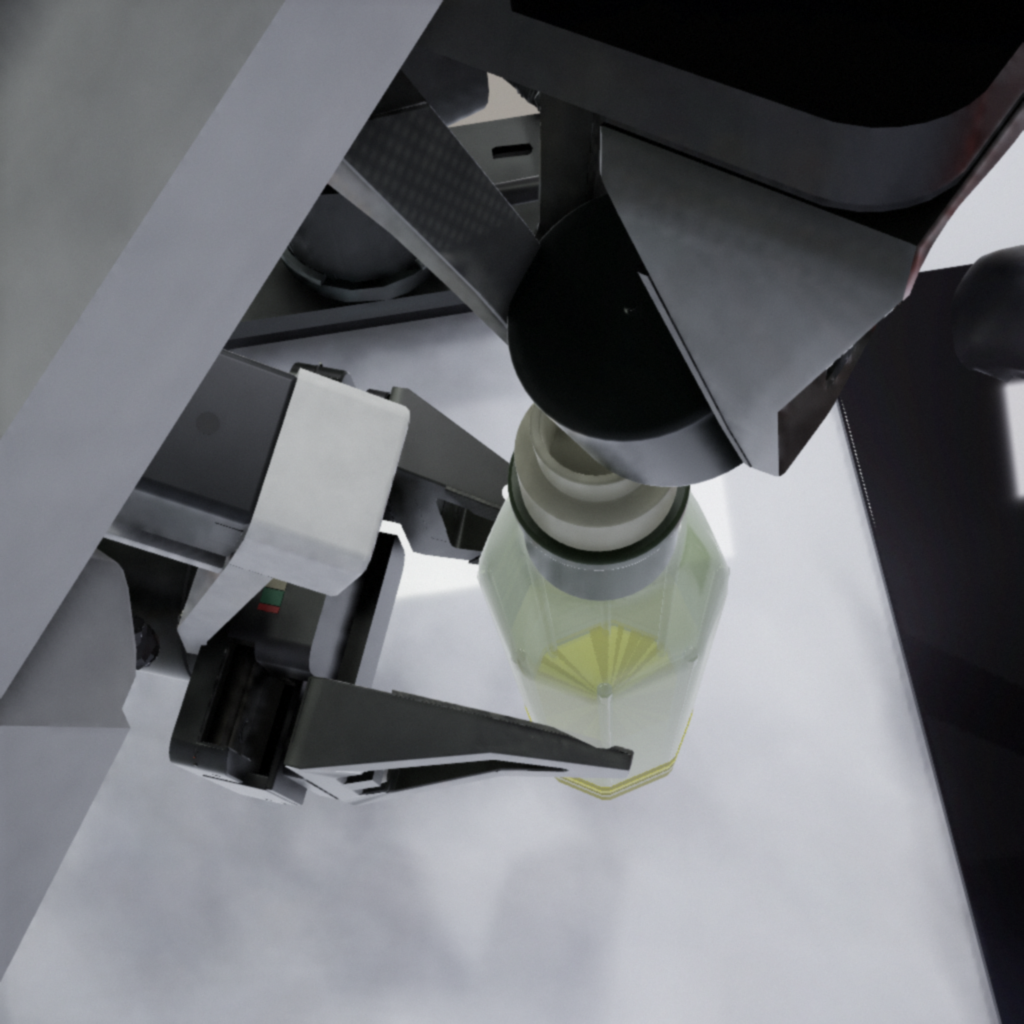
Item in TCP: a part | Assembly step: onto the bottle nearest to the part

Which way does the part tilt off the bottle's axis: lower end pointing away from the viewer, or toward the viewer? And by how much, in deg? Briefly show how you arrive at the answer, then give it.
Lower end at (676, 373)
20 mm back along its center line: (636, 314)
If it were straight, that would be at (687, 290)
The difference has a component of 21.1 px toward the viewer
At about 7.79 px/mm, that's 21.1 / 7.79 = 2.7 mm
Its top leans asin(2.7 / 20) = 8° that way, so its lower end points away from the viewer
Final answer: Away, 8°
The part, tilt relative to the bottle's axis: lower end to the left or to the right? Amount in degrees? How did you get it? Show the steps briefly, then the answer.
Lower end at (676, 373)
20 mm back along its center line: (636, 314)
If it were straight, that would be at (687, 290)
The difference has a component of 48.9 px to the left
At about 8.98 px/mm, that's 48.9 / 8.98 = 5.4 mm
Its top leans asin(5.4 / 20) = 16° that way, so its lower end points to the right
Final answer: Right, 16°
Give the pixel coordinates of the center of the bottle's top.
(596, 422)
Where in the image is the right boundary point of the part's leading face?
(798, 367)
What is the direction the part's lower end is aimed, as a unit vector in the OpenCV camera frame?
[0.35, 0.22, 0.91]
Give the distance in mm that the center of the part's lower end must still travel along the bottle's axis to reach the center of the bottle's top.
15.4 mm
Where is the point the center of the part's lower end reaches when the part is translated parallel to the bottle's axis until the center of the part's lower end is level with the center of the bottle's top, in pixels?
(670, 423)
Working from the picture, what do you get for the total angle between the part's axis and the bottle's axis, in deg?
18°
